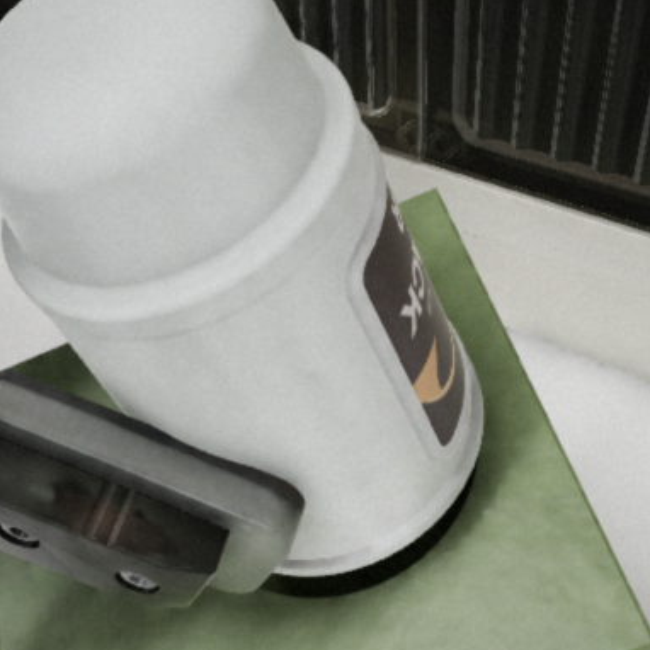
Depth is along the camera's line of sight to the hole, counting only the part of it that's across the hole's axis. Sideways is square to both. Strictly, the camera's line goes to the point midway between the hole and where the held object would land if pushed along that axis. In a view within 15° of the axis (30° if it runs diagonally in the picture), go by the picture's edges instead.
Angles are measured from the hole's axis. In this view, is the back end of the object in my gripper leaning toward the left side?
Yes

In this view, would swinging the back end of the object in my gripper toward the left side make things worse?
Yes

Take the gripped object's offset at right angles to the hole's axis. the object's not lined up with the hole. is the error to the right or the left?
to the right

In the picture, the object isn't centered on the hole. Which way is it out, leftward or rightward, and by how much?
Rightward, 1.8 mm

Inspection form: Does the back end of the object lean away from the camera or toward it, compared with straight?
The back end leans 6° away from the camera.

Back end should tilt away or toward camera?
toward

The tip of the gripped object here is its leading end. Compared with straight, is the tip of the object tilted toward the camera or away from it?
The tip is tilted 6° toward the camera.

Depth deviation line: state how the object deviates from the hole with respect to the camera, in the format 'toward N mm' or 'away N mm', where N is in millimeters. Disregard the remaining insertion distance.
toward 1.2 mm

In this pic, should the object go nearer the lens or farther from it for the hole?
Farther
